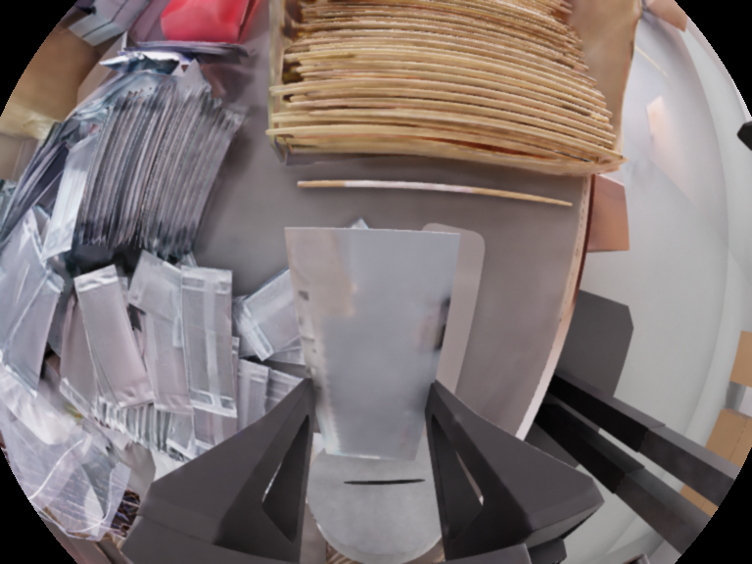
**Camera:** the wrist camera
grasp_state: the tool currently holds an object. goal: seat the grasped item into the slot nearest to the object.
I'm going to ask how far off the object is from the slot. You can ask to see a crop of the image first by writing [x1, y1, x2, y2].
[170, 100, 610, 540]
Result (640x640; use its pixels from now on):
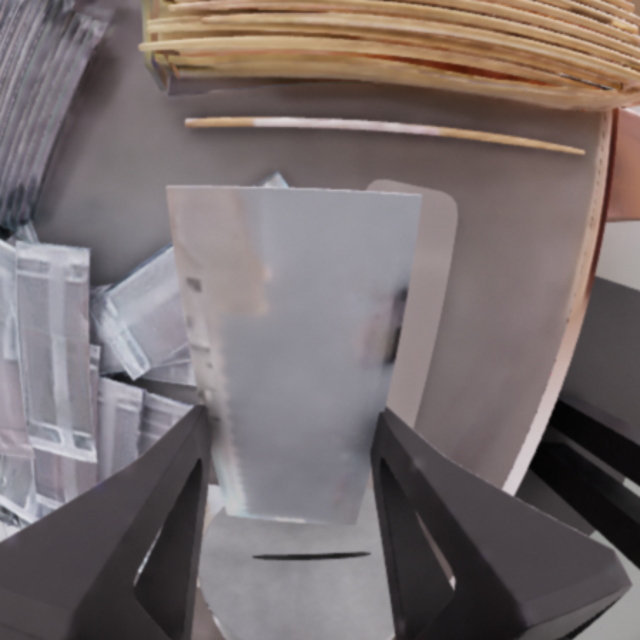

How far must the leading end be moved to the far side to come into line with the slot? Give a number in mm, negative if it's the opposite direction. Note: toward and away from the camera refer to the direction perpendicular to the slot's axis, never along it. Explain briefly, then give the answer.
Leading end at (291, 521), slot at (312, 557)
Gap along the axis ≈ 26.1 mm
Pushed straight in, it lands at (291, 552)
Its miss has a component of 3.8 px to the far side
Scale that way ≈ 1.98 px/mm
Offset = 3.8 / 1.98 = 1.9 mm
Answer: -1.9

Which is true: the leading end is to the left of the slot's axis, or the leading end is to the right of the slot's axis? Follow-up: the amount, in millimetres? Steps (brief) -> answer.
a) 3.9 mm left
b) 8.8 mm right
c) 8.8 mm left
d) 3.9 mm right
Leading end at (291, 521), slot at (312, 557)
Gap along the axis ≈ 26.1 mm
Pushed straight in, it lands at (291, 552)
Its miss has a component of 21.3 px left
Scale that way ≈ 2.43 px/mm
Offset = 21.3 / 2.43 = 8.8 mm
Answer: c
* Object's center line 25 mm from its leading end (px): (290, 488)
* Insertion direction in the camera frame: [-0.01, 0.93, 0.37]
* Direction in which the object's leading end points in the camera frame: [-0.01, 0.88, 0.47]
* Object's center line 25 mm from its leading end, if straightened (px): (291, 482)
